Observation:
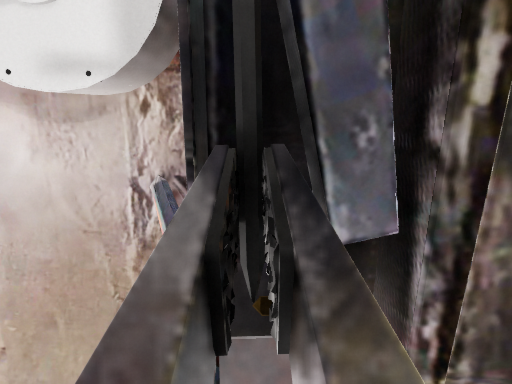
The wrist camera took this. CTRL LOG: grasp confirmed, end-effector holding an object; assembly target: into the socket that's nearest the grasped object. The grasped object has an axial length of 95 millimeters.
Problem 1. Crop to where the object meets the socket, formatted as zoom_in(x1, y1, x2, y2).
zoom_in(180, 210, 320, 350)
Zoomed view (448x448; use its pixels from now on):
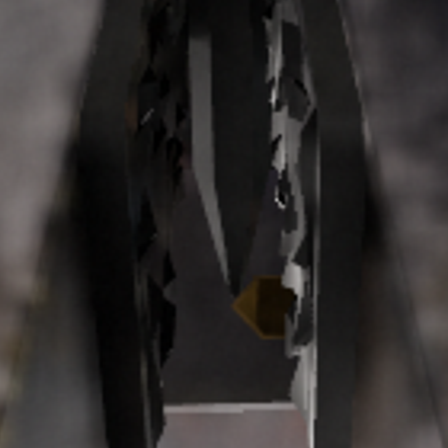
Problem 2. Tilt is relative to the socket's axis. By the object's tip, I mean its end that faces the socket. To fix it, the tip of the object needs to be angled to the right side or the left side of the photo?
It needs to be angled to the left side.
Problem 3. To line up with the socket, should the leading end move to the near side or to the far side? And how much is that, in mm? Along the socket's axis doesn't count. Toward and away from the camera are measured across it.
3.1 mm to the far side
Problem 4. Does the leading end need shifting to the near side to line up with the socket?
No
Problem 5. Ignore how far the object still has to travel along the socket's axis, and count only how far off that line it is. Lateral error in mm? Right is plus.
-5.2 mm
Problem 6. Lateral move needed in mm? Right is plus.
5.2 mm
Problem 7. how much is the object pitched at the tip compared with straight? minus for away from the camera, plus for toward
+6°
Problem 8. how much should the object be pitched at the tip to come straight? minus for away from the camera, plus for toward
-6°
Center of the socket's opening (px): [285, 305]
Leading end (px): [235, 295]
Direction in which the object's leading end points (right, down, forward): [0.02, 0.98, 0.18]
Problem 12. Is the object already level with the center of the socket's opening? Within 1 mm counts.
No
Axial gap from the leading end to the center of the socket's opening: 3.3 mm
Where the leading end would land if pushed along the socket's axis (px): [234, 322]
